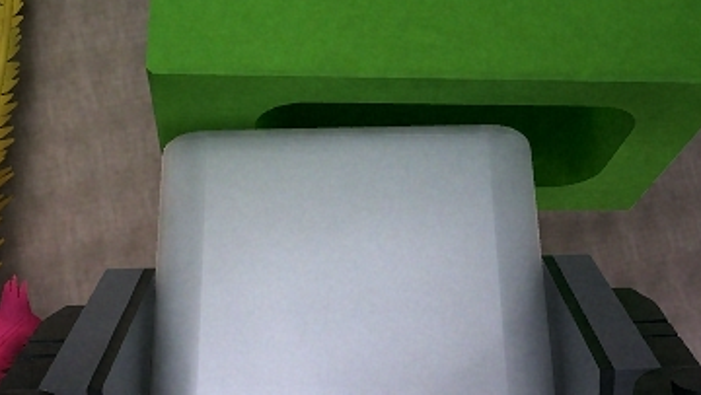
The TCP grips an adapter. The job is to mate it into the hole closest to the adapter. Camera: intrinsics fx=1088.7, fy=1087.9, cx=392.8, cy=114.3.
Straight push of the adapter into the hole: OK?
No. Twist the adapter 5° clockwise, as seen from its tail end. Move the adapter 13.5 mm to the right and 2.6 mm toward the viewer. Then push it straight in.
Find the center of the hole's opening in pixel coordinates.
(439, 148)
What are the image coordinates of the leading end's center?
(347, 161)
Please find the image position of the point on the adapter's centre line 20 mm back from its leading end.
(350, 294)
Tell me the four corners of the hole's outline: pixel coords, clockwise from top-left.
(255, 101), (650, 106), (589, 187), (254, 186)
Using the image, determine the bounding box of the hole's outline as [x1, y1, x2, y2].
[254, 101, 650, 187]
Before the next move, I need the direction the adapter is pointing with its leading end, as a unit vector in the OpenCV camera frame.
[-0.04, -0.90, 0.43]
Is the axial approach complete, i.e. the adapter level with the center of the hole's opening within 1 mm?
yes
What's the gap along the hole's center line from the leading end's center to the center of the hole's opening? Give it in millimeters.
0.1 mm
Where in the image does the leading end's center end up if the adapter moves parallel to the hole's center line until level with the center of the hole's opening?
(347, 160)
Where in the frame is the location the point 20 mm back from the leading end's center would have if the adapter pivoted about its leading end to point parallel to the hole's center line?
(351, 294)
